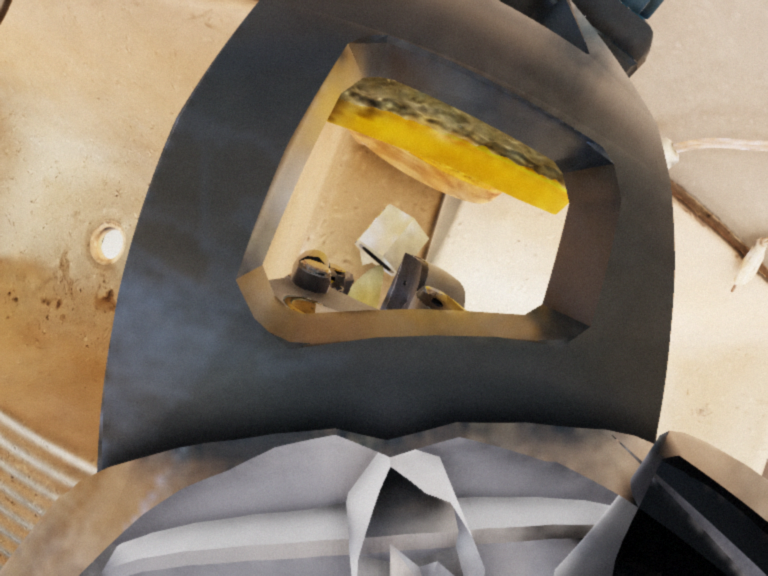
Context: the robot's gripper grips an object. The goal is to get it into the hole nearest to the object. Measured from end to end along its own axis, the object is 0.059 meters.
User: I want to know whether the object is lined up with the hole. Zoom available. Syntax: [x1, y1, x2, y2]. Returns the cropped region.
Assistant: [310, 230, 410, 330]
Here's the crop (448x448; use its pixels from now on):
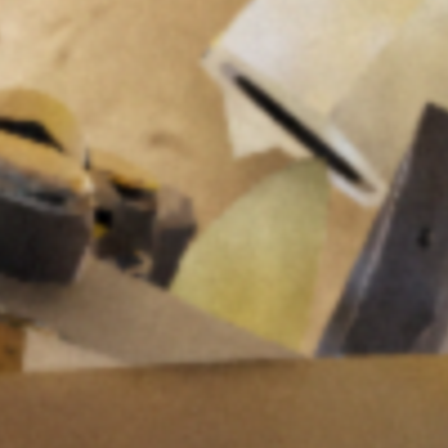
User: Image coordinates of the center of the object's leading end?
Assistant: (319, 157)
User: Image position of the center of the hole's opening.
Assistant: (296, 129)
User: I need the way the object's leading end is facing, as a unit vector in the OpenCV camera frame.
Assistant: [0.46, -0.83, 0.32]
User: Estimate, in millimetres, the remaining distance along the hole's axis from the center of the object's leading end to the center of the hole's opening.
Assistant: 0.4 mm
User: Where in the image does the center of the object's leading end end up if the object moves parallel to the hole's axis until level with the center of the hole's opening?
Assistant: (321, 154)
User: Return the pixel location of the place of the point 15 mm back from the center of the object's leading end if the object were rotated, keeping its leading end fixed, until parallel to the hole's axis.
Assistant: (232, 263)
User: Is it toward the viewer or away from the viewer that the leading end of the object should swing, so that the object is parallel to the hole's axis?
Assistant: Toward
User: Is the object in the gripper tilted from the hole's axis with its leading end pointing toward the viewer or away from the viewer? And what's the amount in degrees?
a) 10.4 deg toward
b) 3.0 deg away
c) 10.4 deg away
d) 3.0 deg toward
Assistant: c
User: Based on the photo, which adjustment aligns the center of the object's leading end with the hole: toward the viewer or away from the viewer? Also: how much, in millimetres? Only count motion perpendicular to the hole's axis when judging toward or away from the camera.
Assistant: Unclear from this view: probably between 6.0 mm toward and 5.0 mm away. A closer look or another angle would help.
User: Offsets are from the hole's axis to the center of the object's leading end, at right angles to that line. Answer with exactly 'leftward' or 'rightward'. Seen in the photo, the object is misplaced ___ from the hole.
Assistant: rightward
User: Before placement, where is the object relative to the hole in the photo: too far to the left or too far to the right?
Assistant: It's too far to the right.
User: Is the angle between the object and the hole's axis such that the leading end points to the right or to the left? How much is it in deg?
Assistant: Left, 8.9 deg
